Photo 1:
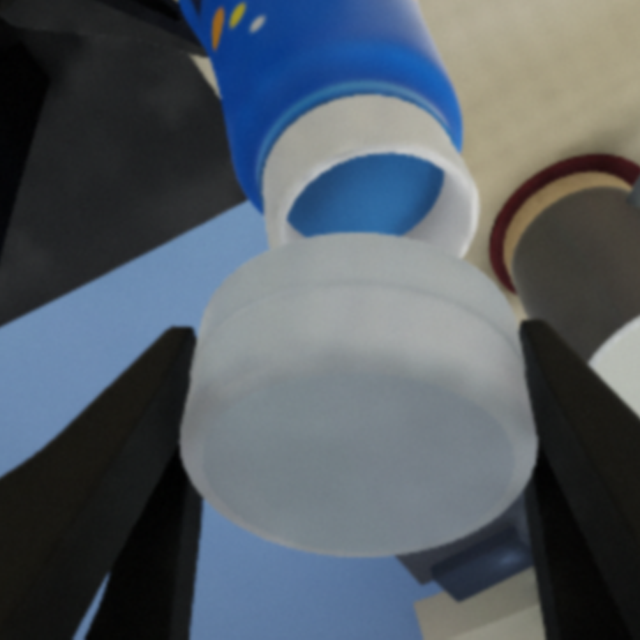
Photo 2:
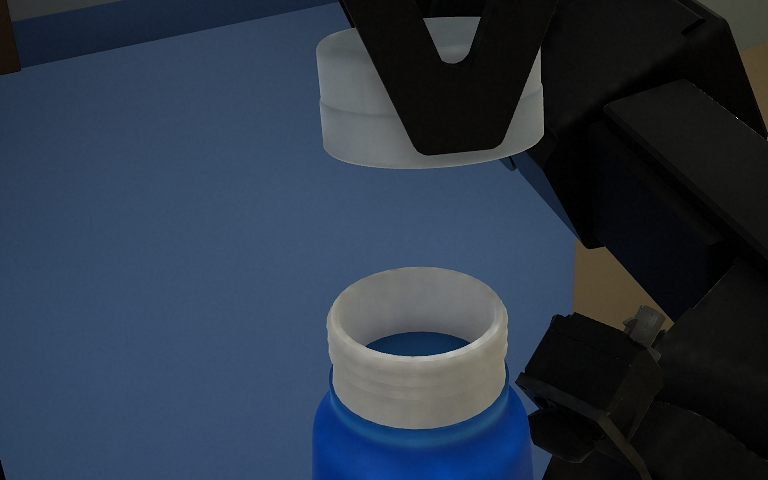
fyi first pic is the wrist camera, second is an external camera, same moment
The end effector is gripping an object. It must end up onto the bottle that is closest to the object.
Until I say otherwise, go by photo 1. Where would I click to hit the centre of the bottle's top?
[377, 231]
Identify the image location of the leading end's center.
[359, 352]
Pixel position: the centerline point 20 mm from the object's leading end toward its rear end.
[358, 473]
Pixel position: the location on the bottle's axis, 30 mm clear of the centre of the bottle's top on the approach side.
[419, 358]
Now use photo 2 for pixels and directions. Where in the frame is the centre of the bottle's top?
[416, 310]
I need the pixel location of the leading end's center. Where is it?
[433, 140]
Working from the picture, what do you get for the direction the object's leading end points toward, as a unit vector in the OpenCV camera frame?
[0.07, 0.94, 0.32]
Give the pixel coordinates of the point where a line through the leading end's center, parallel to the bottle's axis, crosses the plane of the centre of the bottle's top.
[436, 286]
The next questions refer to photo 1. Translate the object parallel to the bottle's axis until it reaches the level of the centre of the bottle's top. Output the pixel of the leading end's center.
[324, 212]
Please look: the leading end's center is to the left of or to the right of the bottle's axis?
Left
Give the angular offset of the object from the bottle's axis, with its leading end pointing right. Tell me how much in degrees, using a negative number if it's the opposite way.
10
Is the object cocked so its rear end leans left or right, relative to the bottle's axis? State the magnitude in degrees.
Left, 10 deg
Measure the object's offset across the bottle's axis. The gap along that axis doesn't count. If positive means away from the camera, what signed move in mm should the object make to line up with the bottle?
+6.6 mm
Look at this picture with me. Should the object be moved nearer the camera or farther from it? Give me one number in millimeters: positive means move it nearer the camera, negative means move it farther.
-6.6 mm
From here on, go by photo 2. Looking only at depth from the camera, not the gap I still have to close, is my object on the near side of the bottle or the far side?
It's on the far side.
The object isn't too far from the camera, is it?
Yes, it is.
